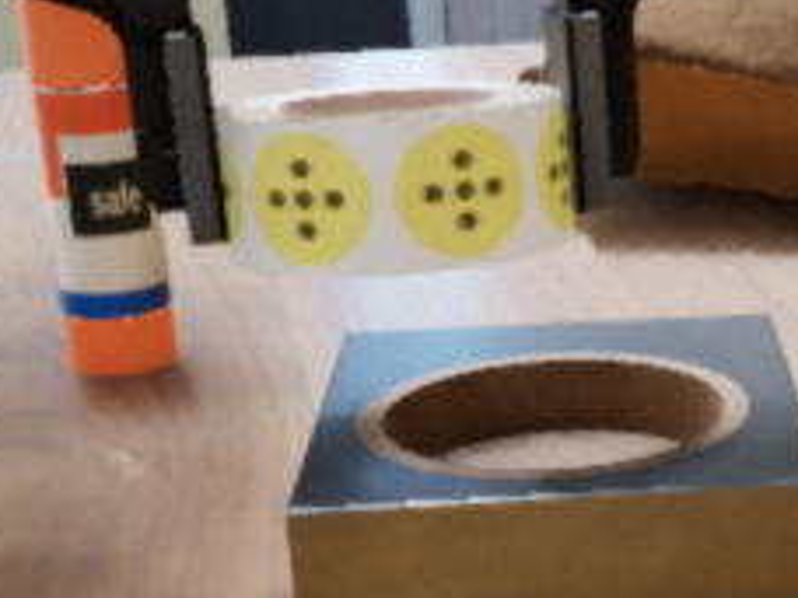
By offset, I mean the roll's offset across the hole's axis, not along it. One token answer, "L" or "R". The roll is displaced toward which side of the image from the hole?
L
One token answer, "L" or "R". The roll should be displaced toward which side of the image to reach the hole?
R
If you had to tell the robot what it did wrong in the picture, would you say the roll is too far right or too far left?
I'd say it's too far left.
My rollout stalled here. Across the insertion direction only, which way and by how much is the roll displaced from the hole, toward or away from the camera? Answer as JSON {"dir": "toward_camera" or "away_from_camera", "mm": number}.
{"dir": "toward_camera", "mm": 8.0}
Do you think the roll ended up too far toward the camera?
Yes
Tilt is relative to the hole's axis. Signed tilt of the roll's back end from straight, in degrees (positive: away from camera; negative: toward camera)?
+5°
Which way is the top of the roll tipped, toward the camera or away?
away
